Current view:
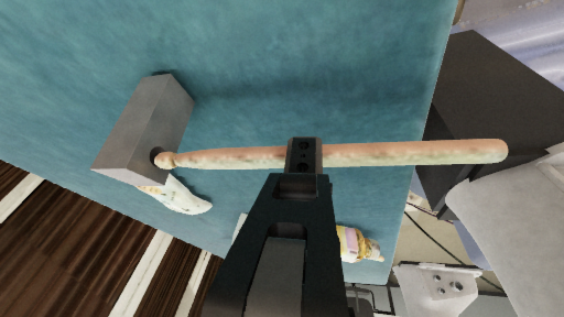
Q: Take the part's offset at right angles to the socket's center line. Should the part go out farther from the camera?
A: Yes

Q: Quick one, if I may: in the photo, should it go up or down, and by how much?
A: Up, 3 mm

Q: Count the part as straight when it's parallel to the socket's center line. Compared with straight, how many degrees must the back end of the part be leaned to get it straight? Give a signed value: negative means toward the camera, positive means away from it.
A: -5°

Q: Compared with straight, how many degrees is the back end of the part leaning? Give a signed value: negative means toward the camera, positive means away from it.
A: +5°
